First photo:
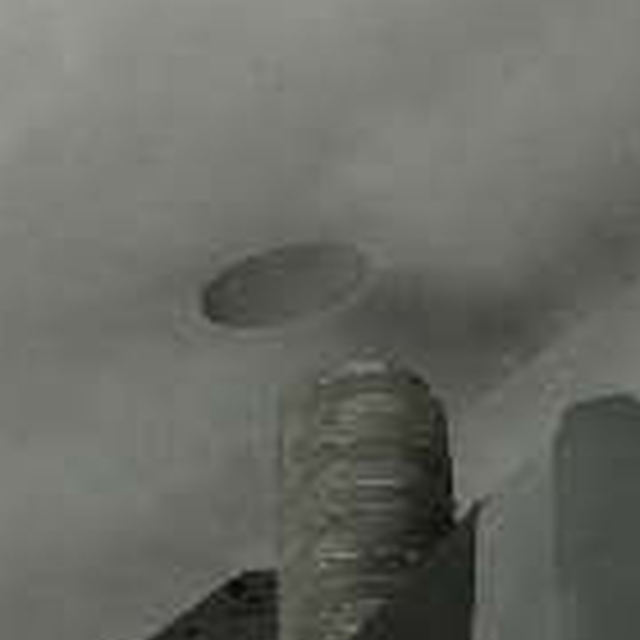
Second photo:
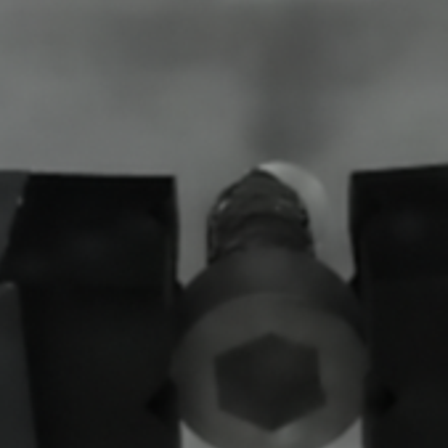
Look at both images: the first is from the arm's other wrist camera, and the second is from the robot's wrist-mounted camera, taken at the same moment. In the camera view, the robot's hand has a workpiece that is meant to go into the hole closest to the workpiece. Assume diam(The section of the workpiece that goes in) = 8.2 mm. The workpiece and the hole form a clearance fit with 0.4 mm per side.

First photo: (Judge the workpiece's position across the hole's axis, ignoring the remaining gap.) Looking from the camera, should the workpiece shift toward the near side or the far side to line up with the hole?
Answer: Far side

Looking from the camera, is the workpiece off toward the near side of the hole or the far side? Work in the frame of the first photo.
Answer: Near side

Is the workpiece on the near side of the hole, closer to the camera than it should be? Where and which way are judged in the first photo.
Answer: Yes

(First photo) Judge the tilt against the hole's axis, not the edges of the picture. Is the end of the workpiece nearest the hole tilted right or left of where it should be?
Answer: right

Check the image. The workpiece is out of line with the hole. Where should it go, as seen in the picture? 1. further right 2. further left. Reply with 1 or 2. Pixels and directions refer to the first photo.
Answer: 2

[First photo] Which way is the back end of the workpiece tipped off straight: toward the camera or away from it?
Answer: The back end is tipped toward the camera.

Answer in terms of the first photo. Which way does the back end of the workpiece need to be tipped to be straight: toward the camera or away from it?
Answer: The back end needs to be tipped away from the camera.
